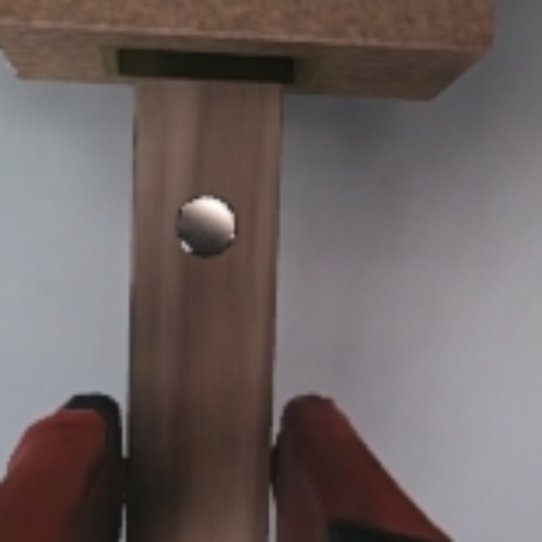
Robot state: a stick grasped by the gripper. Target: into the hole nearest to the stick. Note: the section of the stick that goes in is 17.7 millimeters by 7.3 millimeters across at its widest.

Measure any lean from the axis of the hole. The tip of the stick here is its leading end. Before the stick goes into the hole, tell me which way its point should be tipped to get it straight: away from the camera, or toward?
Away
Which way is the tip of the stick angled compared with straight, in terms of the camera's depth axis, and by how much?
Toward the camera, 7°
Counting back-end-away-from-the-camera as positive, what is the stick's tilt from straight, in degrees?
7 degrees
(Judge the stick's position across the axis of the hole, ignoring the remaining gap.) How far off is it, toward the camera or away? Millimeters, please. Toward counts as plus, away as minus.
-3.4 mm
